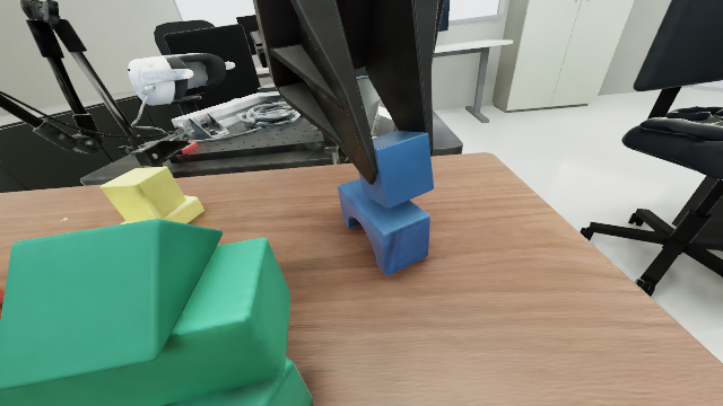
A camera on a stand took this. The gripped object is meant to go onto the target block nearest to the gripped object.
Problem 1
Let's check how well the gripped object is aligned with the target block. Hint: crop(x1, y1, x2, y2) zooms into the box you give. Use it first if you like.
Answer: crop(310, 70, 570, 330)
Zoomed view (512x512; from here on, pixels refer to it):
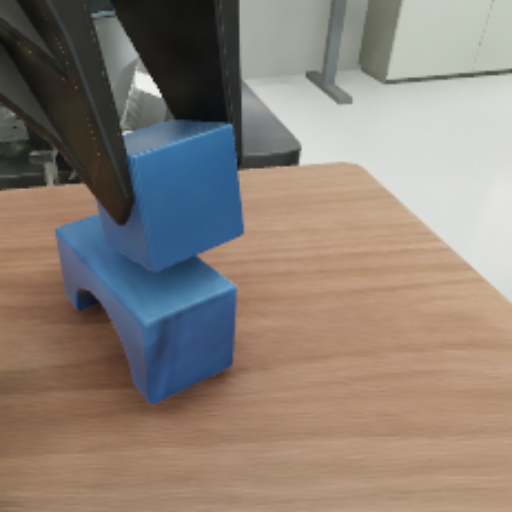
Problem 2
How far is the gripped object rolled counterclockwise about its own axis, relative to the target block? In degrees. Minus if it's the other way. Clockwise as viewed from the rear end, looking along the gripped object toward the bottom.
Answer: 0
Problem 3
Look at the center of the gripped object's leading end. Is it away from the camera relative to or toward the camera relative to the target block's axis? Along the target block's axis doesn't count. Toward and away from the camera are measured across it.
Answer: Toward
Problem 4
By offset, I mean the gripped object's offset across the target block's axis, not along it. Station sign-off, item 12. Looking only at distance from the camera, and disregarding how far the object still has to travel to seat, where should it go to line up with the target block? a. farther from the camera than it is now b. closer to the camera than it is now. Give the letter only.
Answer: a
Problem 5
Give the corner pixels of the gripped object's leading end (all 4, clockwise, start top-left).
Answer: (104, 244), (185, 213), (247, 234), (154, 274)
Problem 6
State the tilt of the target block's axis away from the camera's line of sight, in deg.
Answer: 58°
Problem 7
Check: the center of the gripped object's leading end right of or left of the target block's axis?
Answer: Right
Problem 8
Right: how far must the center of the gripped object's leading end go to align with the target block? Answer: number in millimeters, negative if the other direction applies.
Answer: -11.0
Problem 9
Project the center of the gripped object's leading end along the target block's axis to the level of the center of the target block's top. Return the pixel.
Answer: (172, 259)
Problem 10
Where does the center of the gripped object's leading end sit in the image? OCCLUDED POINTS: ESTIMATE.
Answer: (172, 240)
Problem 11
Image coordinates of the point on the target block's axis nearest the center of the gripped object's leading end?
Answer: (132, 233)
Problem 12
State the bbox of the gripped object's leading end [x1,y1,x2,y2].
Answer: [104, 213, 247, 274]
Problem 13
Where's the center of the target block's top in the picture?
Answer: (134, 252)
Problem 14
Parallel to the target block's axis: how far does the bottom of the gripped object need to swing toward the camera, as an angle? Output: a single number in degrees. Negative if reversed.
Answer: -8
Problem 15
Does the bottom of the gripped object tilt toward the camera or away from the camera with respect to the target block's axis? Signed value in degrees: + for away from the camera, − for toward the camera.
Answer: -8
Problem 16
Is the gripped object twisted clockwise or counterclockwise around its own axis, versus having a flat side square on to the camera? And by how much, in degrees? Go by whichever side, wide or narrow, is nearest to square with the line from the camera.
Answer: Counterclockwise, 29°
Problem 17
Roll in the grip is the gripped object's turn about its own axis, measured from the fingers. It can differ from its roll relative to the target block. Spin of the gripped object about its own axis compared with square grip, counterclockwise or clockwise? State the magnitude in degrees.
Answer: Counterclockwise, 1°
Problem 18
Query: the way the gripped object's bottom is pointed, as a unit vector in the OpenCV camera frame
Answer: [0.22, 0.89, 0.40]
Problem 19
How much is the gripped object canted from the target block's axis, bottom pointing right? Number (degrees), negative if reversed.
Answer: 7
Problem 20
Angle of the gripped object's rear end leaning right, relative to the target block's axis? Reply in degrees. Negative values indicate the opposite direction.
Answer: -7
